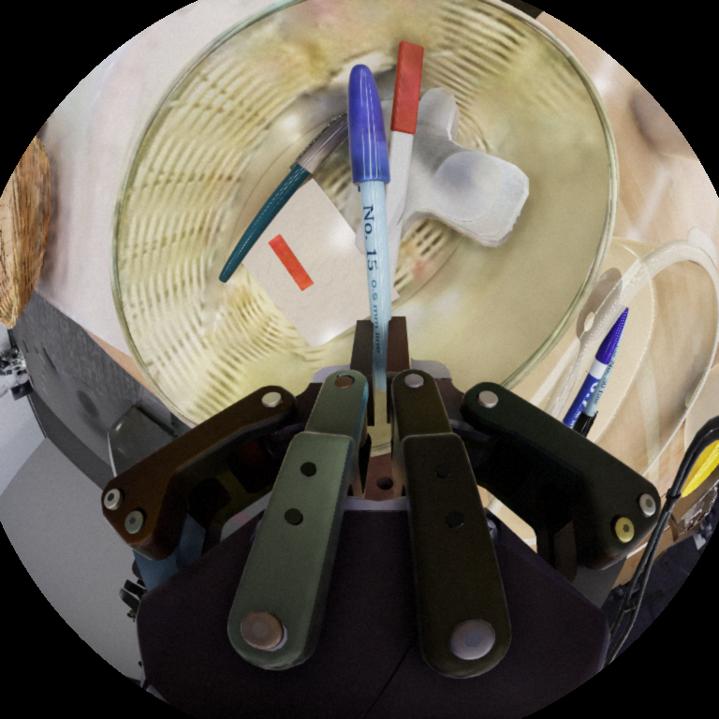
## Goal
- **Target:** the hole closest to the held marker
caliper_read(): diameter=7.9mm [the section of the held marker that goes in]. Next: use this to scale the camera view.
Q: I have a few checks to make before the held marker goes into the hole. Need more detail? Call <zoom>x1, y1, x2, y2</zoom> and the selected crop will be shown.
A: <zoom>270, 320, 470, 520</zoom>
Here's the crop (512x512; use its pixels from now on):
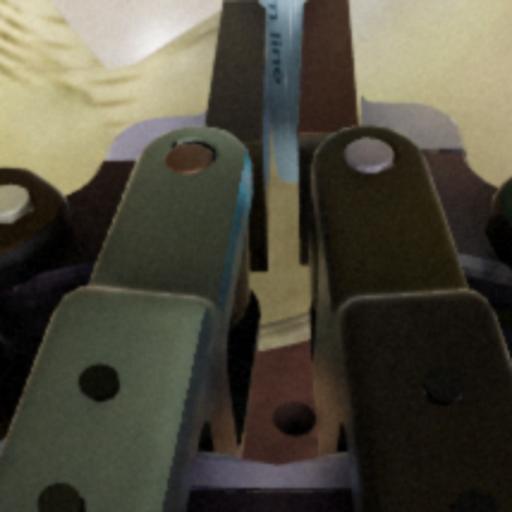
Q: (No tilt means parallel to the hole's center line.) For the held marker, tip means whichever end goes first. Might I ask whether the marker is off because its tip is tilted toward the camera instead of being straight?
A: Yes
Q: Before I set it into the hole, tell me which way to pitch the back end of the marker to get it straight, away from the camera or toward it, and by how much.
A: Toward the camera by 4°
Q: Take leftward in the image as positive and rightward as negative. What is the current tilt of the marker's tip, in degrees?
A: -5°
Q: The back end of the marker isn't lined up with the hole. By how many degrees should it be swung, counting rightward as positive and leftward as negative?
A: +5°
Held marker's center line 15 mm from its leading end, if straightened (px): (297, 101)
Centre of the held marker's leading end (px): (293, 177)
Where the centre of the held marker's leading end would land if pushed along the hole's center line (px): (274, 415)
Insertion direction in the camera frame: [0.00, 0.86, 0.50]
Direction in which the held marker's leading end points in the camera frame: [0.07, 0.90, 0.44]
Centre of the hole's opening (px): (294, 418)
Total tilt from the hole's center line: 6°
